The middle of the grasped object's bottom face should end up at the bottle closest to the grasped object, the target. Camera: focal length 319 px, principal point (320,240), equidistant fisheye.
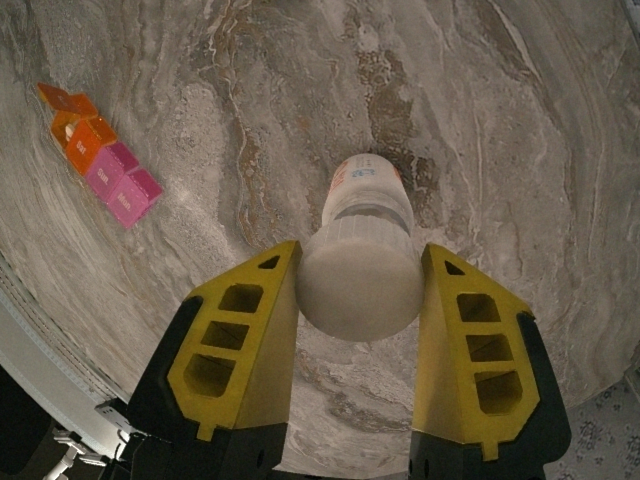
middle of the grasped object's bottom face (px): (360,270)
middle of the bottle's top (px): (368,243)
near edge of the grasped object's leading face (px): (360,214)
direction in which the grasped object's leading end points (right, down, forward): [0.14, -0.46, 0.88]
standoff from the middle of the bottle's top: 23 mm
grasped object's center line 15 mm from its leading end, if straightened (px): (360,296)
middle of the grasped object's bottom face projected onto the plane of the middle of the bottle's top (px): (361,239)
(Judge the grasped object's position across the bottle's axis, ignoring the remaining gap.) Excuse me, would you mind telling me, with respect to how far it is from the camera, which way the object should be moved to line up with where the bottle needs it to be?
Farther from the camera
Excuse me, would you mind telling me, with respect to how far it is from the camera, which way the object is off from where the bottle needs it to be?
Too near the camera
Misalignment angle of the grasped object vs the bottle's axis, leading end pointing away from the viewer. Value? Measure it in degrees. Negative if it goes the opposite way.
-0.2
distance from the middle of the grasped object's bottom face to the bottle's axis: 3 mm
